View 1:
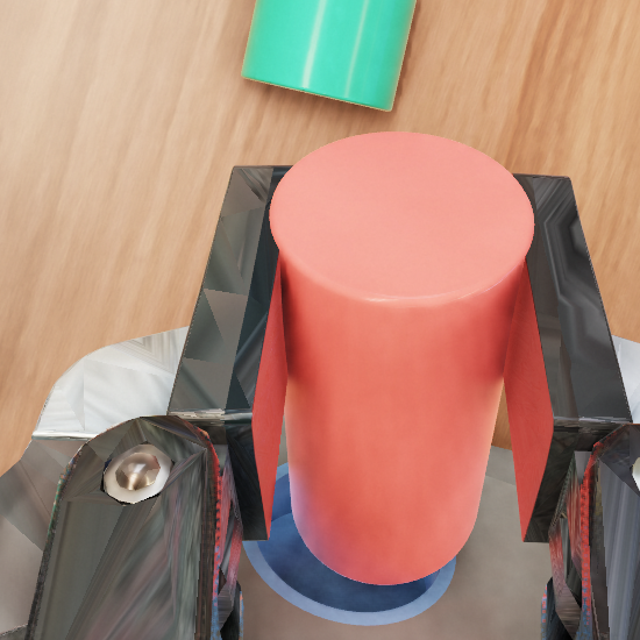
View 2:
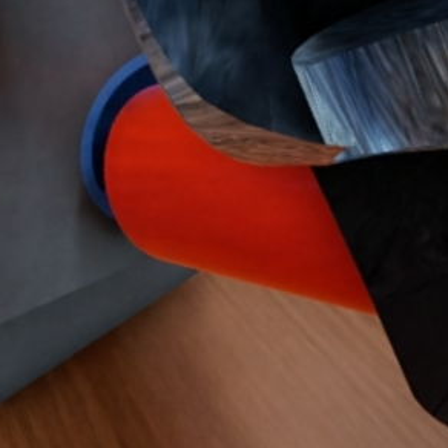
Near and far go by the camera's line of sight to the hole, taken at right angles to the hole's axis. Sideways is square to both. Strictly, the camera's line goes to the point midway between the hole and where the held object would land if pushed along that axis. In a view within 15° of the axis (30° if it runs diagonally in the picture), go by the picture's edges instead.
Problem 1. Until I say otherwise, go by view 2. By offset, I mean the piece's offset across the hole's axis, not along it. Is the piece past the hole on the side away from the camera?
No
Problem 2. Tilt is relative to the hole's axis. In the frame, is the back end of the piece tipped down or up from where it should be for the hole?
up
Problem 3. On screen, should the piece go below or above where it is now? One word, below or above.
above
